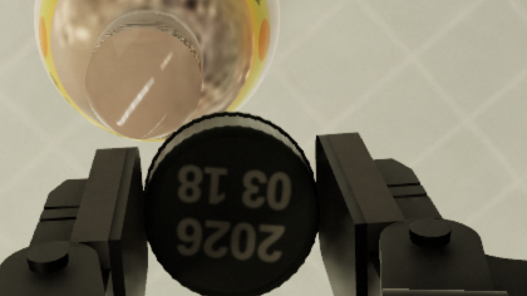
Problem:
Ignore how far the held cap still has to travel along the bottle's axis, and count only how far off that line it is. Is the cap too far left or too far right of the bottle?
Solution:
right
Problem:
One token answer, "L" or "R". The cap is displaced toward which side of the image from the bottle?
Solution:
R
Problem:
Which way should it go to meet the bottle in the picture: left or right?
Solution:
Left
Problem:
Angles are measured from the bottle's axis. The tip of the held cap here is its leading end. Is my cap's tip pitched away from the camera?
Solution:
Yes.
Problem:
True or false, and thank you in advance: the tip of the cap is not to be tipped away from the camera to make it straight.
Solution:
True
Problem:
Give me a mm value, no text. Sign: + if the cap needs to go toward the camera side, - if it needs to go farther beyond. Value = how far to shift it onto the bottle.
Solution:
8.1
